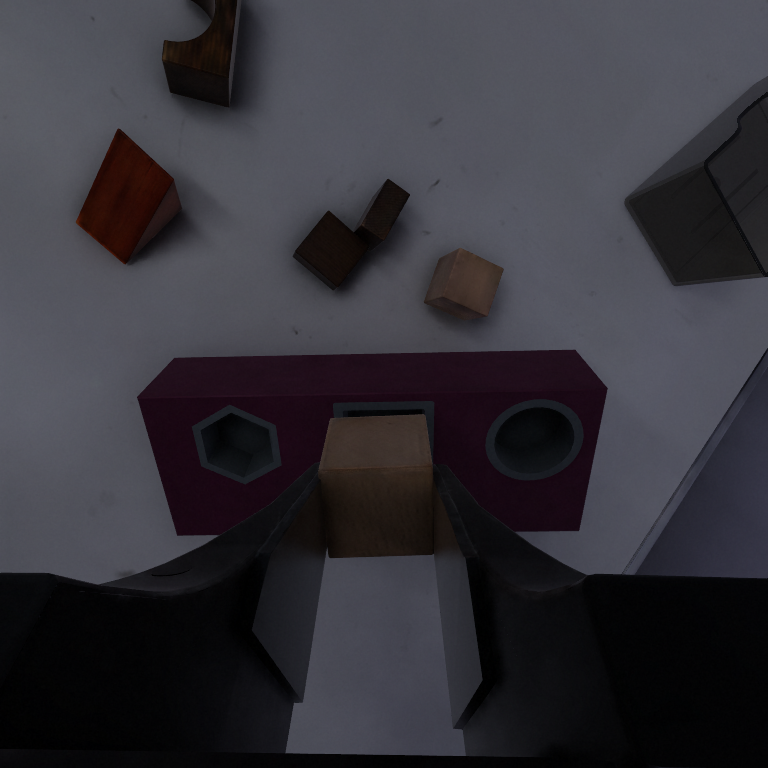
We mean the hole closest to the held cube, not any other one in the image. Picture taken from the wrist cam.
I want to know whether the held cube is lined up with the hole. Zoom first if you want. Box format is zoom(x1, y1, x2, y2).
zoom(260, 270, 550, 560)
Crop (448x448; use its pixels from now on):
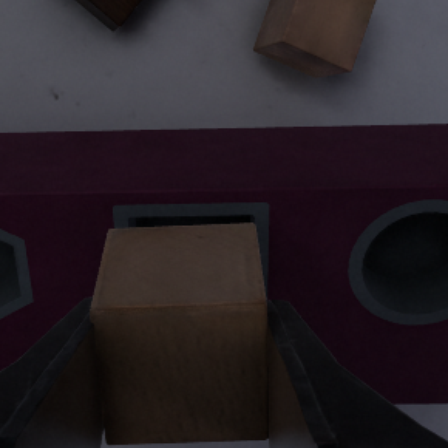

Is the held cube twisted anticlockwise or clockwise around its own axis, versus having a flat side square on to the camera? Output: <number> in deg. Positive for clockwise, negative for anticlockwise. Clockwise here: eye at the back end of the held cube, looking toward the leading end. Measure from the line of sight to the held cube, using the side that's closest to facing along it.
-4.5

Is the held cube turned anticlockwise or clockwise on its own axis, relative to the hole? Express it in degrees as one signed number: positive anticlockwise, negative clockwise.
1.3

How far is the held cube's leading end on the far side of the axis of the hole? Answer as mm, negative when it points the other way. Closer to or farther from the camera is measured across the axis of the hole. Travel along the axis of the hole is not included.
-15.3

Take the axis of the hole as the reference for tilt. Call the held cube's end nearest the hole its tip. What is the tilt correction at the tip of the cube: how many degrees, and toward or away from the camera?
2.6° toward the camera

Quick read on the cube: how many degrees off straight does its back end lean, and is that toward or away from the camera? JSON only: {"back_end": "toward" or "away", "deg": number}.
{"back_end": "toward", "deg": 2.6}
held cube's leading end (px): (185, 286)
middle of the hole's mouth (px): (192, 268)
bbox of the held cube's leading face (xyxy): [107, 221, 257, 346]
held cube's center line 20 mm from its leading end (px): (183, 344)
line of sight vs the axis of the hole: 33.9°
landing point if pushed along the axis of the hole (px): (187, 216)
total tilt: 2.6°
